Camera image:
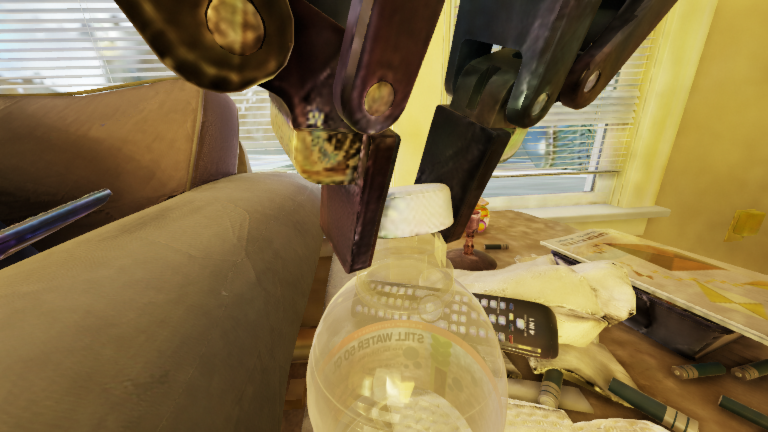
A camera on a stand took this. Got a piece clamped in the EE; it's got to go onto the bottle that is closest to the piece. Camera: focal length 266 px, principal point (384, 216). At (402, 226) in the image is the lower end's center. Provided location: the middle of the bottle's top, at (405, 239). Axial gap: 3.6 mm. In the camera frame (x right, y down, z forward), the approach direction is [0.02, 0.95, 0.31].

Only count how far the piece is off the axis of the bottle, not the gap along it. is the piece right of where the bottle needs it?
no
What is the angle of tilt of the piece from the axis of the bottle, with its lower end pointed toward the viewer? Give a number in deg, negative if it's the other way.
9
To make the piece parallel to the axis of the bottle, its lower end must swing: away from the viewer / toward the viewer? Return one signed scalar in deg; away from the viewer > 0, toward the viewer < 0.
9
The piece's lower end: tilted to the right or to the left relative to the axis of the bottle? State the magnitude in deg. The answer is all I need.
right, 6 degrees
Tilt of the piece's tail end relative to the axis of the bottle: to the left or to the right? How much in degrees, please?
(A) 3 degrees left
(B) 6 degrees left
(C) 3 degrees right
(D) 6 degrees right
B
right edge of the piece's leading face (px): (452, 220)
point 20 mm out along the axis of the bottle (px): (405, 170)
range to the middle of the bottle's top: 7.8 cm
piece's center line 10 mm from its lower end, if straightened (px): (402, 192)
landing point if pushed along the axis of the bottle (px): (402, 237)
